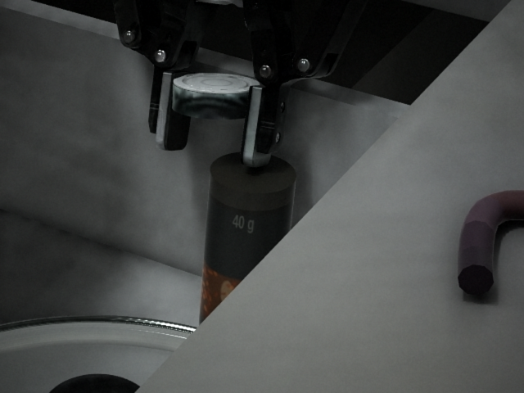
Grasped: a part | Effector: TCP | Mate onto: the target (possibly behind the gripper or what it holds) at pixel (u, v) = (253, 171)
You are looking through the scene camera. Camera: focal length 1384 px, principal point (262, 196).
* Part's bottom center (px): (215, 109)
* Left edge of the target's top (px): (209, 168)
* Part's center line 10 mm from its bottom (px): (216, 88)
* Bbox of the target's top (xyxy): [209, 151, 296, 193]
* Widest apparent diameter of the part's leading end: 87 px
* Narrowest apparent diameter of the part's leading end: 20 px
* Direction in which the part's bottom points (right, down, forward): [-0.05, 0.96, 0.29]
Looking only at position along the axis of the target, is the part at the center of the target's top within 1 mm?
No
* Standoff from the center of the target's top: 21.6 mm
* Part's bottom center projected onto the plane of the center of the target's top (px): (212, 150)
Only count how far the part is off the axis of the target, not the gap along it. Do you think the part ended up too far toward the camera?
No
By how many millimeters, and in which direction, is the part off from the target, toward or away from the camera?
18.2 mm away from the camera
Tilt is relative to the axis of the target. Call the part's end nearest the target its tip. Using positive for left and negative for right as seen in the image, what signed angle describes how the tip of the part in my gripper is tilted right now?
-2°
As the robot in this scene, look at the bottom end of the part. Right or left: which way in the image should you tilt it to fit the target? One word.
left
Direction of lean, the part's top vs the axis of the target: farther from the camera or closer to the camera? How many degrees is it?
Farther, 13°
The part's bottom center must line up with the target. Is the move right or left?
Right
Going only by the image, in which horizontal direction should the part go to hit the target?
Rightward
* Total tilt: 13°
